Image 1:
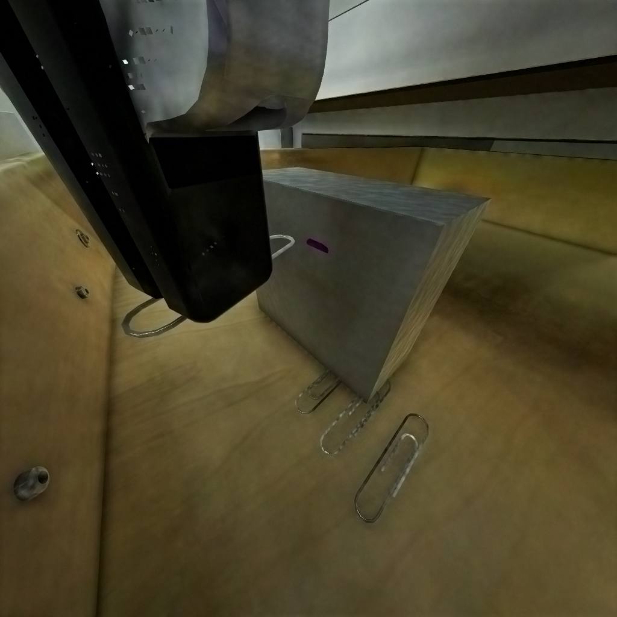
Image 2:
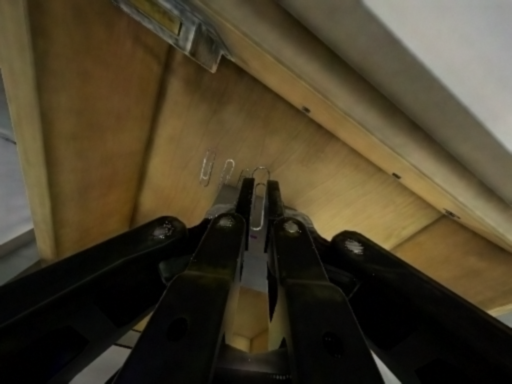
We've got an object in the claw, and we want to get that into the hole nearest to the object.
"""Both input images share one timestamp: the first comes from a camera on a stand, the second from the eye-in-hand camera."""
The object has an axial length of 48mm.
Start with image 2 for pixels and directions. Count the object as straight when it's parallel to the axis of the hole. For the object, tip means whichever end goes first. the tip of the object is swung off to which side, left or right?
right

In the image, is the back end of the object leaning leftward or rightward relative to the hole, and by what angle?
Leftward, 17°

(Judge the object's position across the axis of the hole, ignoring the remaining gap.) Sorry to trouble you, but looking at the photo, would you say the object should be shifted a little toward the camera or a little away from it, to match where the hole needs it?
away

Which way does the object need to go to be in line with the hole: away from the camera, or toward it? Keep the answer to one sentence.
It needs to go away from the camera.

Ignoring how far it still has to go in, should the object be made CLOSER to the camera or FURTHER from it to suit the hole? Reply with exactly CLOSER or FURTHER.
FURTHER
